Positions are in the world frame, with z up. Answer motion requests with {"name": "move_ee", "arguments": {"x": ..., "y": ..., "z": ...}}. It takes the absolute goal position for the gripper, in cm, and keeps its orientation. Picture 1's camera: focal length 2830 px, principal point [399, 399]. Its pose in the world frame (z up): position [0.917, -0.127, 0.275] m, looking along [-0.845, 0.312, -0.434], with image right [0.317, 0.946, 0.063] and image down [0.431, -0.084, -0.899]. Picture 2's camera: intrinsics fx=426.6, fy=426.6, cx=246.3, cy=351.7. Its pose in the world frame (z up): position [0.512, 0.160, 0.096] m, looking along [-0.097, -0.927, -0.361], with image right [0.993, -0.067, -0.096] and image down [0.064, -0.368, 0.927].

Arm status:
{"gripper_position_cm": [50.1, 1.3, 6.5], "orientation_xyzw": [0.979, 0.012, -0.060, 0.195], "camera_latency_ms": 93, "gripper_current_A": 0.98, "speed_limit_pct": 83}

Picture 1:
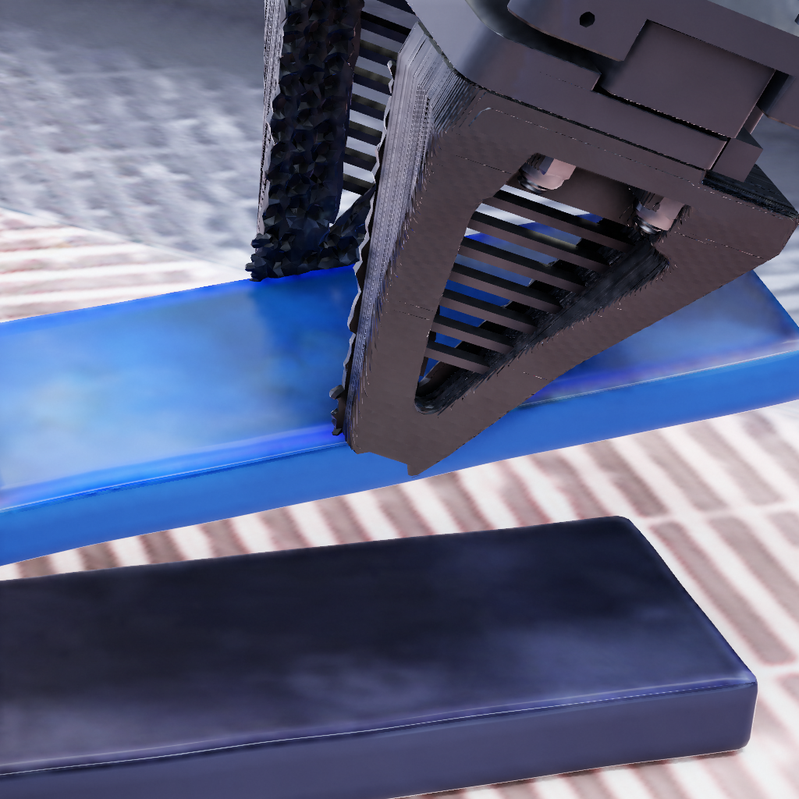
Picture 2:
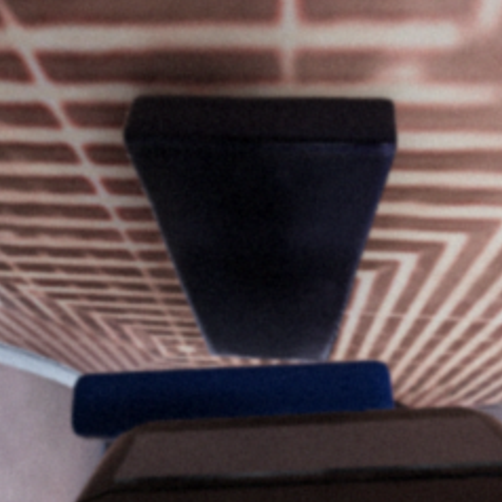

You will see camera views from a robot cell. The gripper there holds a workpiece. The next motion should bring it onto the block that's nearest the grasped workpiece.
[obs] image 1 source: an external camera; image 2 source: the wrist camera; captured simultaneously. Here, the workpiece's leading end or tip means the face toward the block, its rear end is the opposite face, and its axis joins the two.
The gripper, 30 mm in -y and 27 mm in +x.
{"name": "move_ee", "arguments": {"x": 52.8, "y": -1.7, "z": 6.5}}
